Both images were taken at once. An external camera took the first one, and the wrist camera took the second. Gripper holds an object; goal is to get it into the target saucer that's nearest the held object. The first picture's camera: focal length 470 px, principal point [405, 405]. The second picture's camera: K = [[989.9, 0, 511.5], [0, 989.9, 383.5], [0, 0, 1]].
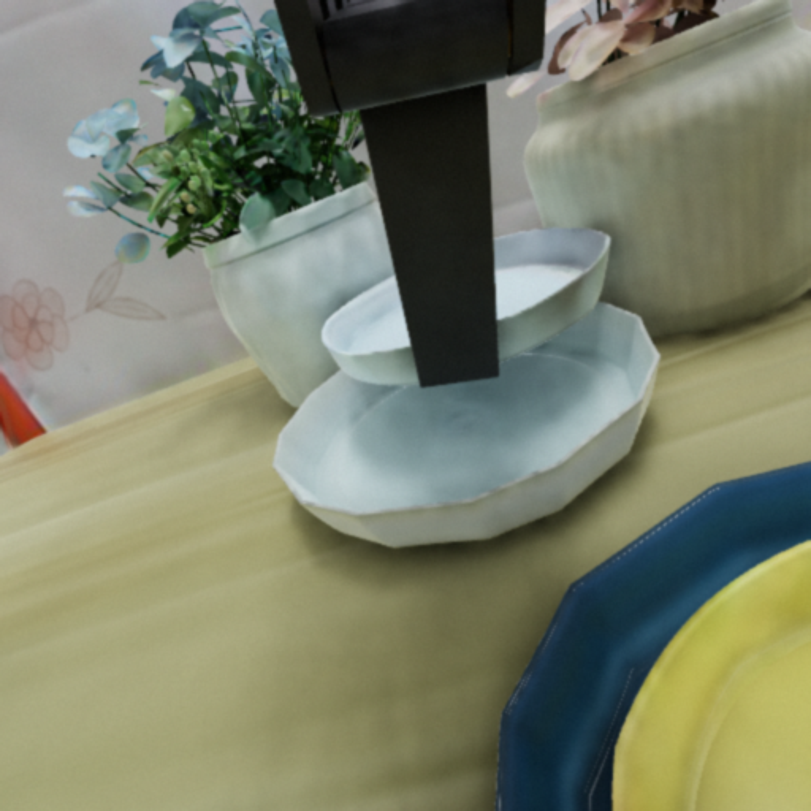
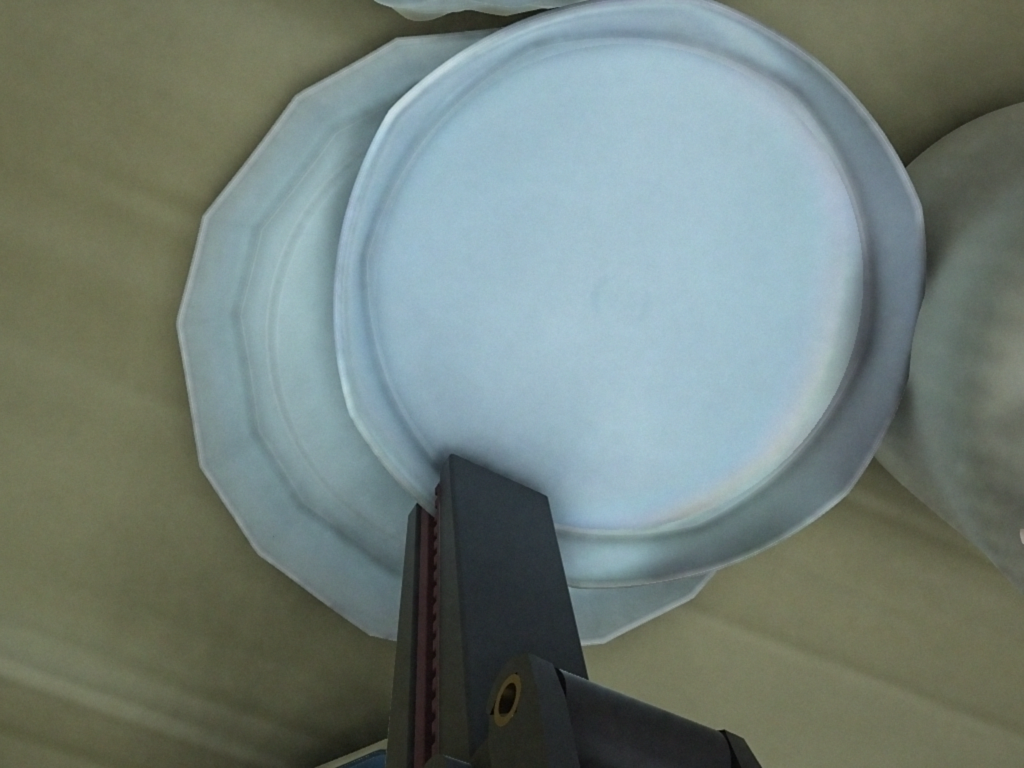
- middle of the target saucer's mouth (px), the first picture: [447, 379]
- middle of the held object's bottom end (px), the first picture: [465, 320]
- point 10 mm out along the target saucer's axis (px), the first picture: [439, 355]
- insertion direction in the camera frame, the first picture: [0.34, 0.83, 0.44]
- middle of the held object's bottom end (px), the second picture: [619, 299]
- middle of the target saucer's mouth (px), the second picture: [507, 363]
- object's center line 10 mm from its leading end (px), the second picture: [626, 307]
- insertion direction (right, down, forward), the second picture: [-0.04, -0.22, 0.97]
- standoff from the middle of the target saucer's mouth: 11 mm
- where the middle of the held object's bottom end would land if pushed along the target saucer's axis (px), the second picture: [611, 291]
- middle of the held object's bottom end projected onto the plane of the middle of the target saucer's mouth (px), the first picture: [473, 345]
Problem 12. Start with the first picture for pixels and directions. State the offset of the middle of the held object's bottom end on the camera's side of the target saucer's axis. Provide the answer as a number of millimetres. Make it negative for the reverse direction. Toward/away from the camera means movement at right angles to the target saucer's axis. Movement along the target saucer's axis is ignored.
-23
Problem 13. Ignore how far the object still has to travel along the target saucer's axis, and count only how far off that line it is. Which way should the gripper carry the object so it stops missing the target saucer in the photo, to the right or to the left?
It should carry it to the left.
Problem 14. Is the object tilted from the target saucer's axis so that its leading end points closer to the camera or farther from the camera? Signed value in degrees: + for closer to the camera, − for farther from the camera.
-1
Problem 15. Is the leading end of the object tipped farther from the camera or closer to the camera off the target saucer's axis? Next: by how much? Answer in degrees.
1 degree farther
